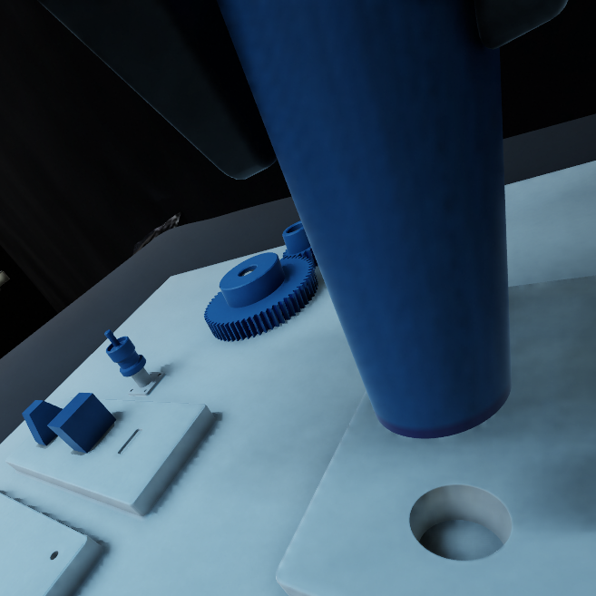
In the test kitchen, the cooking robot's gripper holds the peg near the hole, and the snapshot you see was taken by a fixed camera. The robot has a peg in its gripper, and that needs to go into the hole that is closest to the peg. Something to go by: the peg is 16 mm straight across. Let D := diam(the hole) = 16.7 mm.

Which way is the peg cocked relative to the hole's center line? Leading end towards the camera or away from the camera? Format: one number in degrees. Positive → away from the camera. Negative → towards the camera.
2

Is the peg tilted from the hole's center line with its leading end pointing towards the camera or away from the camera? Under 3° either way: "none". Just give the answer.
none

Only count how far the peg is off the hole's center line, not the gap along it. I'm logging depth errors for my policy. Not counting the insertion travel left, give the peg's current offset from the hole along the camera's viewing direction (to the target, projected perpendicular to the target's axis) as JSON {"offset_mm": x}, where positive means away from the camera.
{"offset_mm": -2}

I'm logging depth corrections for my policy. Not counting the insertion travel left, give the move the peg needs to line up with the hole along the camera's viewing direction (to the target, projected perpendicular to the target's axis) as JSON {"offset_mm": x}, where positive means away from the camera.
{"offset_mm": 2}

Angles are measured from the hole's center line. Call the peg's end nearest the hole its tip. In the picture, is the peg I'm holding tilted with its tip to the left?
No

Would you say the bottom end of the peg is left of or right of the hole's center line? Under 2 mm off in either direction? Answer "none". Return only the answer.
none

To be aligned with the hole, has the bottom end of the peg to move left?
no
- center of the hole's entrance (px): [457, 519]
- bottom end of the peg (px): [437, 394]
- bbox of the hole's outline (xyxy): [410, 484, 511, 559]
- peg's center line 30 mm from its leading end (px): [380, 131]
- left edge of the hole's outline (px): [409, 519]
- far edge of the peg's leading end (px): [434, 355]
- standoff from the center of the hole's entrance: 34 mm
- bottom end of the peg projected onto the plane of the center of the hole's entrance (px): [450, 527]
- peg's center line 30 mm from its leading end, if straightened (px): [408, 113]
